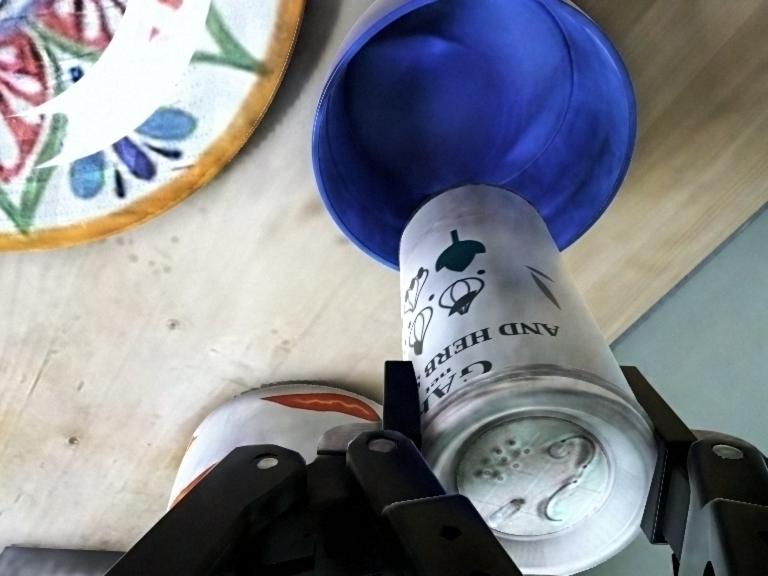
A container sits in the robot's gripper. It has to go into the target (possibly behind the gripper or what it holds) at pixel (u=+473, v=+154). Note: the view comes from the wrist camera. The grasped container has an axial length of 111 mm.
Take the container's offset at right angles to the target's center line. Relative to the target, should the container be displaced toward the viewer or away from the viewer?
Toward the viewer
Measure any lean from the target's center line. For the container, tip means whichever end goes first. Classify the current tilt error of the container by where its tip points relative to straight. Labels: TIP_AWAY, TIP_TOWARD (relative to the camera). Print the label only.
TIP_AWAY
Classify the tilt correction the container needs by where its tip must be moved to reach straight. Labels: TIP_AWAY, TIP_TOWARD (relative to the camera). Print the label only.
TIP_TOWARD
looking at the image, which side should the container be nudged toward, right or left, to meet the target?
right
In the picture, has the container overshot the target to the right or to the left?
It has overshot to the left.
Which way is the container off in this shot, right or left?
It's off to the left.
